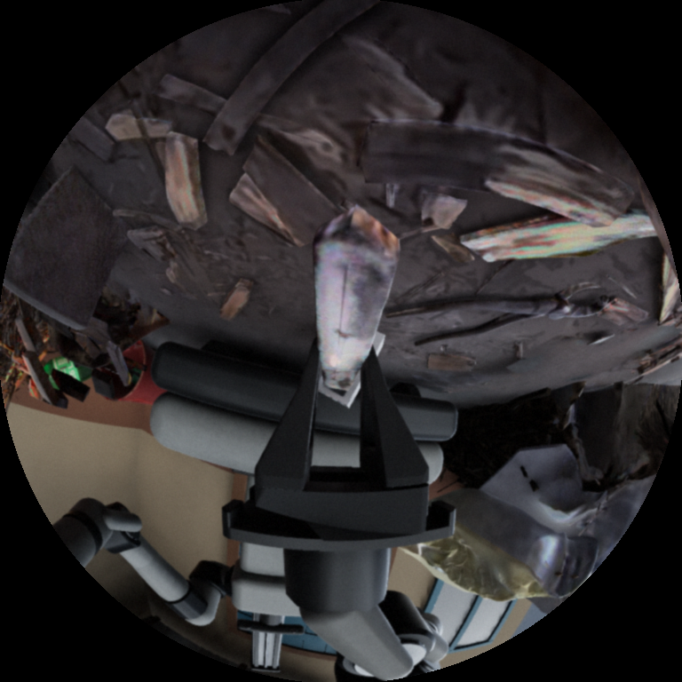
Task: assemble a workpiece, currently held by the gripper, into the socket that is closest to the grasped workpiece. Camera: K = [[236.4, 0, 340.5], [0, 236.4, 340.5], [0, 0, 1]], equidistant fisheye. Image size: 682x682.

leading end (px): [336, 384]
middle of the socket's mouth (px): [334, 383]
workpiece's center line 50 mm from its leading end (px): [339, 368]
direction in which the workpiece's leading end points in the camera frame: [-0.05, 0.38, 0.92]
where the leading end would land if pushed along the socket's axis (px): [338, 385]

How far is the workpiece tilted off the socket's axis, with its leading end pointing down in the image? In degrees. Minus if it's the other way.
2

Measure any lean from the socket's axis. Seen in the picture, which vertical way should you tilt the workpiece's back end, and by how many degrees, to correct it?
Down, 2°

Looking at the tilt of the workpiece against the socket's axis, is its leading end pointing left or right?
left

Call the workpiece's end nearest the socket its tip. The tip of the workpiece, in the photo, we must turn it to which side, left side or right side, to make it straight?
right

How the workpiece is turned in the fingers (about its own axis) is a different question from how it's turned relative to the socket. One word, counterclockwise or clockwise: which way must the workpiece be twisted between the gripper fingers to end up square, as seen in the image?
counterclockwise

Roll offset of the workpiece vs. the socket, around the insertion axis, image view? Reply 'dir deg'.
ccw 19

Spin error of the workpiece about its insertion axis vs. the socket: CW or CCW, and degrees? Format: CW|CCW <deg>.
CCW 19

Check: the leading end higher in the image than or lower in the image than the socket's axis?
lower

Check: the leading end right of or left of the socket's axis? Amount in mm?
right, 4 mm

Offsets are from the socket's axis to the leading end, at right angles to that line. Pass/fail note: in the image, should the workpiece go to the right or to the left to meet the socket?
To the left
